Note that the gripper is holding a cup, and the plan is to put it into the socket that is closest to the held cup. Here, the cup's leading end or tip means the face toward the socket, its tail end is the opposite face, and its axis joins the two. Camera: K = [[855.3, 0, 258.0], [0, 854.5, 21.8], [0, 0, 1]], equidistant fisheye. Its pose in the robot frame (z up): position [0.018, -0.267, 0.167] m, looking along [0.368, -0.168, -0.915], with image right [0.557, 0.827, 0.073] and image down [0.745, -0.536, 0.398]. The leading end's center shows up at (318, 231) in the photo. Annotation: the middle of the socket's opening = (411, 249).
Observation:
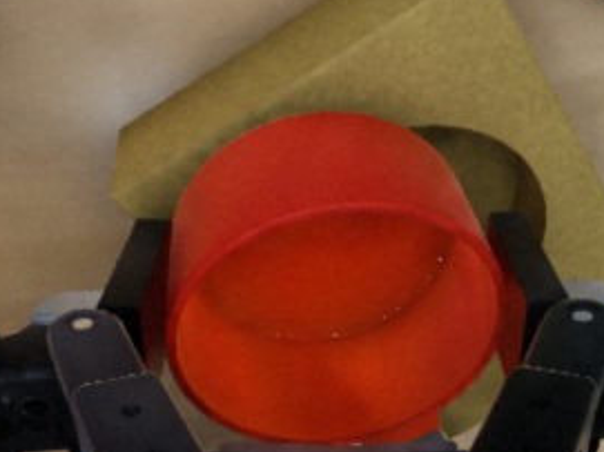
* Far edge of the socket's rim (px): (434, 342)
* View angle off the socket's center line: 41 degrees
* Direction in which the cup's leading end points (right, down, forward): [-0.07, -0.40, 0.91]
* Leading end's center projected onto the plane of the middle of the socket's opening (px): (317, 226)

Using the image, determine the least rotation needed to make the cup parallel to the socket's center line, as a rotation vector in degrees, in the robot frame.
[0, 0, 0]

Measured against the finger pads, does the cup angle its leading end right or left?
Left

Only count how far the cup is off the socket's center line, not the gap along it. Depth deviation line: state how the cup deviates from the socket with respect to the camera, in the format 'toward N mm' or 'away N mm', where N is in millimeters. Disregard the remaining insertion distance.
toward 13.8 mm

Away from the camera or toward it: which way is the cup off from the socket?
toward

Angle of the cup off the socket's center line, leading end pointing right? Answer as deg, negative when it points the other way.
0

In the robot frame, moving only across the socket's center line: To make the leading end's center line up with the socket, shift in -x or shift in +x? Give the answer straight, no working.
+x

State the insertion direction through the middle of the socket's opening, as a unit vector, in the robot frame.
[0.00, 0.00, -1.00]

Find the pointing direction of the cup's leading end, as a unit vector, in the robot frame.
[0.00, 0.01, -1.00]
